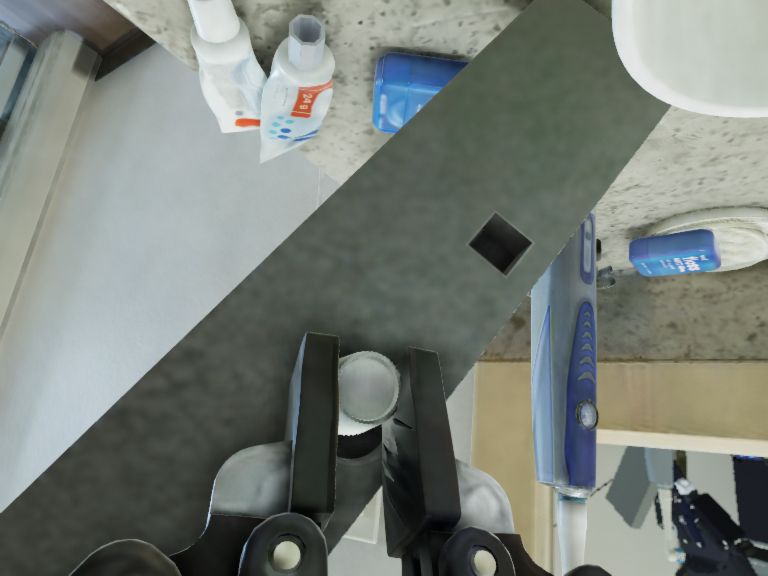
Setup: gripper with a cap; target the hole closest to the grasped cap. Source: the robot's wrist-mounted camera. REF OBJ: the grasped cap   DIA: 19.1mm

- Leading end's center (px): (348, 395)
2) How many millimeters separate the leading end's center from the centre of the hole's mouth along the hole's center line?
Unclear from nearly end-on: roughly 0 to 4 mm. A look from the side would settle it.
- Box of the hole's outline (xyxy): [315, 378, 395, 461]
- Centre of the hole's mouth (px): (356, 418)
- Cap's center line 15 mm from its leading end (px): (363, 390)
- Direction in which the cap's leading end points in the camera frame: [-0.28, 0.27, 0.92]
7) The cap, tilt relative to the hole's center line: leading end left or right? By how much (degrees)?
Left, 7°
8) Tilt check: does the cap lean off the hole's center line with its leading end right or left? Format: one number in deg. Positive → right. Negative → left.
-7
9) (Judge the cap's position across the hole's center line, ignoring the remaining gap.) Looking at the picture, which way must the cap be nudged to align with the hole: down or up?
Down
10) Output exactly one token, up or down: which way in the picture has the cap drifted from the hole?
up
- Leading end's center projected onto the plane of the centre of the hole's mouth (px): (348, 395)
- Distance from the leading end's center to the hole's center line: 5.8 mm
